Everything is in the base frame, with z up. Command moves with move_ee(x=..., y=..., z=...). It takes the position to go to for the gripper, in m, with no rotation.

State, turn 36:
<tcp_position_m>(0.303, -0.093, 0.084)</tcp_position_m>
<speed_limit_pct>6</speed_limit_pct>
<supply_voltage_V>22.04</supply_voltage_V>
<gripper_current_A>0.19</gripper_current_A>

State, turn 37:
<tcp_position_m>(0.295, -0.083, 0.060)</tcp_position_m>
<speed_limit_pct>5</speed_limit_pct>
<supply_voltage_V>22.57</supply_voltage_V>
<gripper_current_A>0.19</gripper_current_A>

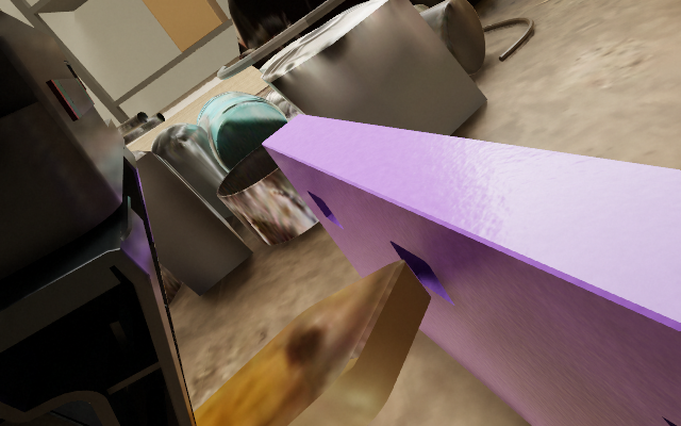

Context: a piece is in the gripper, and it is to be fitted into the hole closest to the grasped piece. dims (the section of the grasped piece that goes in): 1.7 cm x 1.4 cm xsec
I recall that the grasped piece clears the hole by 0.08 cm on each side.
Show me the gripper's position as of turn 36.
(0.303, -0.093, 0.084)

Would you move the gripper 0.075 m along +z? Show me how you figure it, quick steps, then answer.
Now at (0.295, -0.083, 0.060)
Move by (0.000, 0.000, 0.075)
x: 0.295 + 0.000 = 0.295
y: -0.083 + 0.000 = -0.083
z: 0.060 + 0.075 = 0.135
=> move_ee(x=0.295, y=-0.083, z=0.135)
